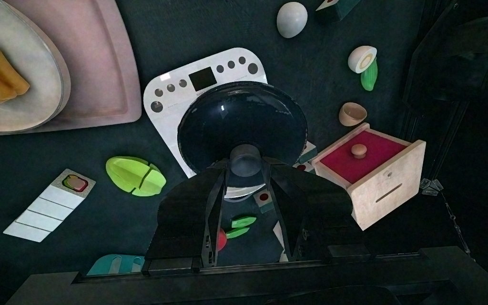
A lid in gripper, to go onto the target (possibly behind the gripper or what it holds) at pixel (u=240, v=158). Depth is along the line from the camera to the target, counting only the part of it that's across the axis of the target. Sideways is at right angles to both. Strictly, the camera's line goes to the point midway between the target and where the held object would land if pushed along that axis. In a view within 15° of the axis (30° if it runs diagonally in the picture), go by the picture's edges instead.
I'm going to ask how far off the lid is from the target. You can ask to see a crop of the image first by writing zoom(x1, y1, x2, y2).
zoom(120, 0, 380, 260)
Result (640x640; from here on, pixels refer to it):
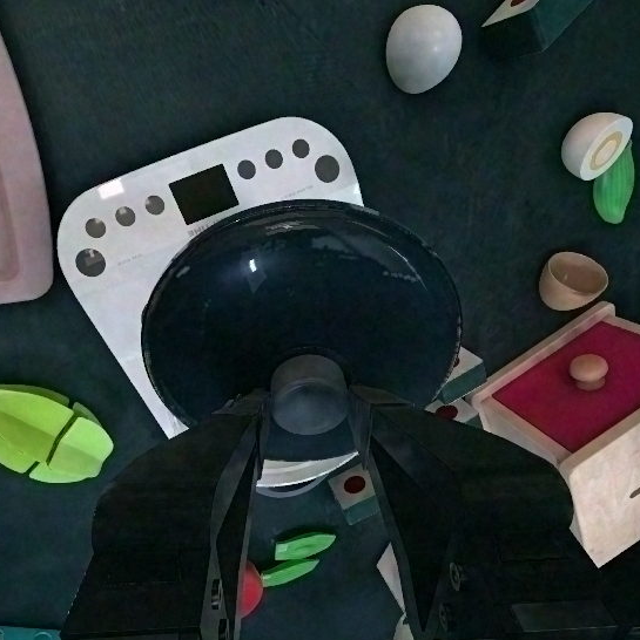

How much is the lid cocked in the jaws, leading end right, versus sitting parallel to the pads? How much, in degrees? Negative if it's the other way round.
-1

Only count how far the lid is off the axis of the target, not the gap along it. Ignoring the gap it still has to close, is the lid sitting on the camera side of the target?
Yes

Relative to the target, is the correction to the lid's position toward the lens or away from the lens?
Away from the lens

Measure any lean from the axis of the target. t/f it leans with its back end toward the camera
false
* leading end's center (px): (304, 353)
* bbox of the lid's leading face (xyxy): [145, 197, 456, 449]
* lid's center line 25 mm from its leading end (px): (310, 400)
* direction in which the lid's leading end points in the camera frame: [-0.08, -0.66, 0.75]
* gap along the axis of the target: 26.3 mm
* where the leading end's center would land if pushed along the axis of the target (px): (285, 328)
